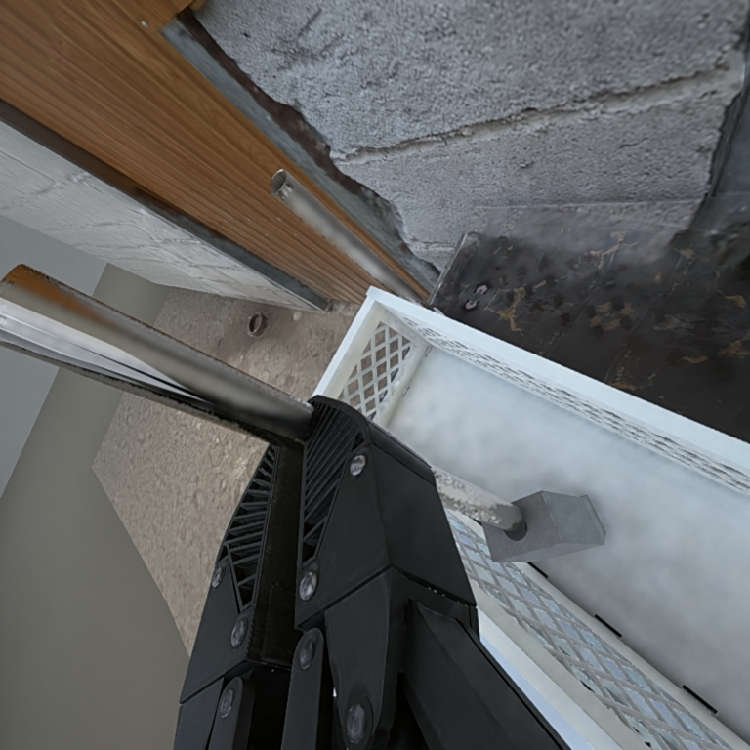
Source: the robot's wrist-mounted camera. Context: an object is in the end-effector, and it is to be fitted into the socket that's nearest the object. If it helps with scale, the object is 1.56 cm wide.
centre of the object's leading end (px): (509, 517)
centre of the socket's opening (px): (514, 525)
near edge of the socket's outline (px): (527, 526)
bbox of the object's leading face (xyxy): [497, 503, 522, 530]
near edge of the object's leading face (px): (522, 518)
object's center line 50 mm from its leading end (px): (470, 500)
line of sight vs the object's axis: 23 degrees
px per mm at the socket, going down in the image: 1.8
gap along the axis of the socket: 3 mm
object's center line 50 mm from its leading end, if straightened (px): (452, 511)
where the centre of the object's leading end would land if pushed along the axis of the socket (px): (512, 517)
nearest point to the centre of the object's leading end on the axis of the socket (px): (511, 525)

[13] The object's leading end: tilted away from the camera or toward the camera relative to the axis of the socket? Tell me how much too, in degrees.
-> away, 12 degrees

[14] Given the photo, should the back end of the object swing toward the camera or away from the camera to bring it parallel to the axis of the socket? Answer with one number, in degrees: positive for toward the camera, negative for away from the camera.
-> -12

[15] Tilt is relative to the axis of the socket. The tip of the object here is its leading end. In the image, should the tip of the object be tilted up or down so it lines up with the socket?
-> up

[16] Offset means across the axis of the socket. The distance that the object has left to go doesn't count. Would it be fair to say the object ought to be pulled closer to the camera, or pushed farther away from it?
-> pulled

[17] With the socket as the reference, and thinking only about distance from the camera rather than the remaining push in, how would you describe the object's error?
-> Further from the camera than the target
